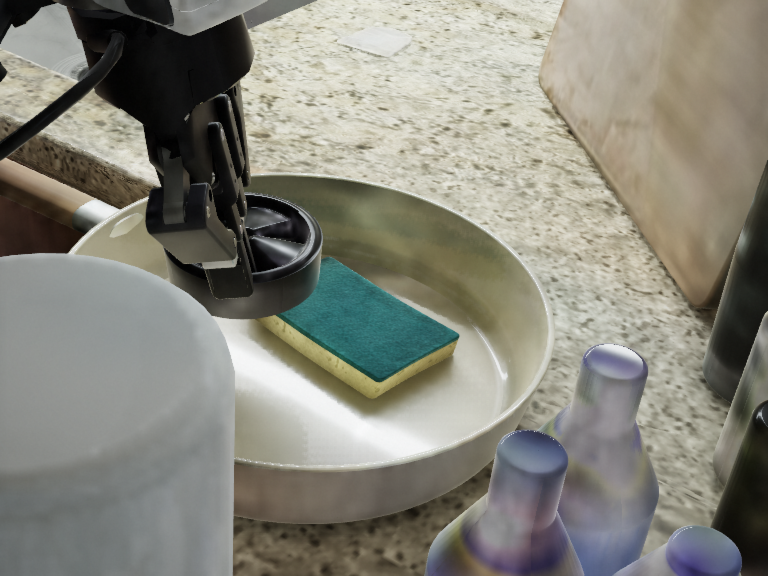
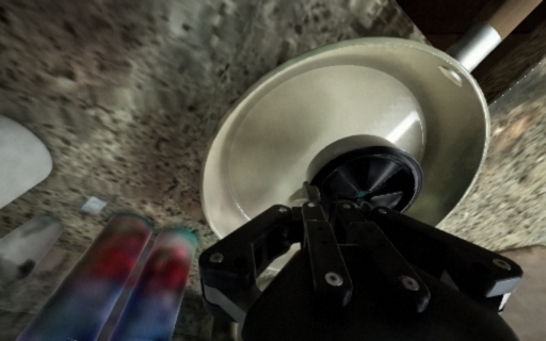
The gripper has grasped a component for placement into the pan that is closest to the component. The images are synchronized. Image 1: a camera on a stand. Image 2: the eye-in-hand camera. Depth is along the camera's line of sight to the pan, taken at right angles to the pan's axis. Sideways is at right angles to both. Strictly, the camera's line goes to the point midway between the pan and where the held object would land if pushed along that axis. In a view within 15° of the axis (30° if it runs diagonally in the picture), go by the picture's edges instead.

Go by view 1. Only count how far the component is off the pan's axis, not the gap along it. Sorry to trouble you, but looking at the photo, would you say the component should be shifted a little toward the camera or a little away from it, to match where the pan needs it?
toward
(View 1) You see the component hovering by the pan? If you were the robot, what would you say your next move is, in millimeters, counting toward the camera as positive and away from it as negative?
+4 mm
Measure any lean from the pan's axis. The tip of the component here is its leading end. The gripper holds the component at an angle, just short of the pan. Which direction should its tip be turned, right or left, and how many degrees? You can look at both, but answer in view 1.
Left, 2 degrees
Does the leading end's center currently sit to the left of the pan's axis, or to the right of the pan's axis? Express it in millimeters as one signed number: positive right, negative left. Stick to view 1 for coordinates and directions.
-36
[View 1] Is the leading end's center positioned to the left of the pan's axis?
yes
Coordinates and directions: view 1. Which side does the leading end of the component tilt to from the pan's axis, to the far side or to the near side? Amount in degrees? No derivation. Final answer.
far side, 1°
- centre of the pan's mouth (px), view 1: (306, 295)
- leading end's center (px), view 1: (244, 272)
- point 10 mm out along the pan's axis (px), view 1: (307, 280)
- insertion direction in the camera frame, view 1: [-0.09, 0.82, 0.57]
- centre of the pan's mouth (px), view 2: (340, 199)
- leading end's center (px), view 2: (352, 177)
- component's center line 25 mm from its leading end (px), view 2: (364, 194)
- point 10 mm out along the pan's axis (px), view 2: (343, 206)
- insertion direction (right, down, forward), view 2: [-0.07, -0.55, 0.83]
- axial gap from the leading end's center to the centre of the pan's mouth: 11 mm
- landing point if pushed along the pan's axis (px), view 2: (348, 171)
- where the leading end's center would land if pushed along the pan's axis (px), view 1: (243, 288)
